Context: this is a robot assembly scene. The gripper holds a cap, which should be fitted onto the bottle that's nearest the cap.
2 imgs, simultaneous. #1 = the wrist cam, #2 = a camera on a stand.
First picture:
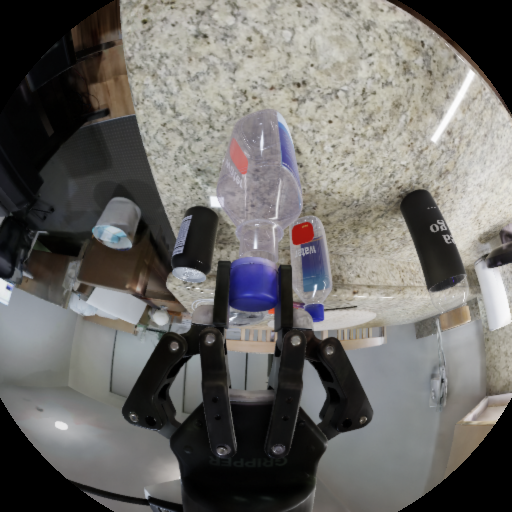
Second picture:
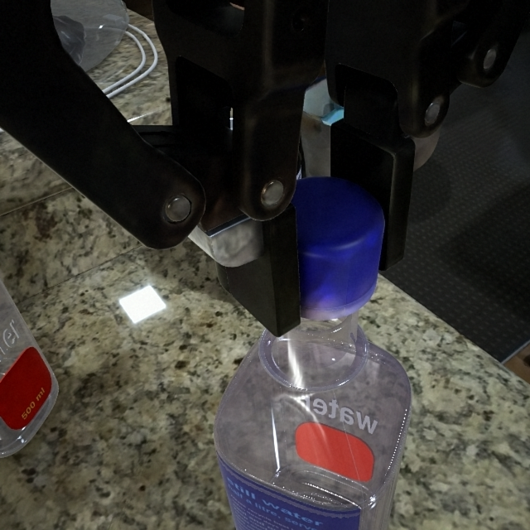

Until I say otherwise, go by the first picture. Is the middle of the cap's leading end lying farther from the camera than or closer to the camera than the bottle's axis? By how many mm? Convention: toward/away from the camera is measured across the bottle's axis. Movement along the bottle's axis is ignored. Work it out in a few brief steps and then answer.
The first picture: leading end at [253, 269], bottle at [258, 259]
The second picture: leading end at [318, 275], bottle at [312, 301]
Let g be the gap along the axis, d the offset away from the first picture's camera, and s the offset to the right in the first picture
s ≈ -2.9 mm
In the first picture it looks 6.7 mm out along the axis: 0.88 g + 0.47 d + 0.01 s = 6.7
In the second picture it looks 1.7 mm across the axis (right is positive): -0.69 d - 0.72 s = 1.7
Solving: g = 7.3 mm, d = 0.6 mm
So: 0.6 mm farther
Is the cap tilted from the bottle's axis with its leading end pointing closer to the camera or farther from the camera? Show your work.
Leading end at [253, 269]
20 mm back along its center line: [252, 300]
If it were straight, that would be at [251, 300]
The difference has a component of 0.7 px closer to the camera
At about 0.47 px/mm, that's 0.7 / 0.47 = 1.5 mm
Its rear end leans asin(1.5 / 20) = 4° that way, so its leading end points farther from the camera
So: farther
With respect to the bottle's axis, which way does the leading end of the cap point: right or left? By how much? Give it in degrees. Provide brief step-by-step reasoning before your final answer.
Leading end at [253, 269]
20 mm back along its center line: [252, 300]
If it were straight, that would be at [251, 300]
The difference has a component of 0.8 px right
At about 1.73 px/mm, that's 0.8 / 1.73 = 0.5 mm
Its rear end leans asin(0.5 / 20) = 1° that way, so its leading end points left
So: 1° left
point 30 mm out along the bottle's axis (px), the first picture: [256, 305]
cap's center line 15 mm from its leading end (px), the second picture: [320, 234]
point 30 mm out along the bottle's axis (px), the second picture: [311, 213]
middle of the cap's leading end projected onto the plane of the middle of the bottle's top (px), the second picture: [318, 294]
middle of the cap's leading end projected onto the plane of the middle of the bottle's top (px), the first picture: [253, 259]
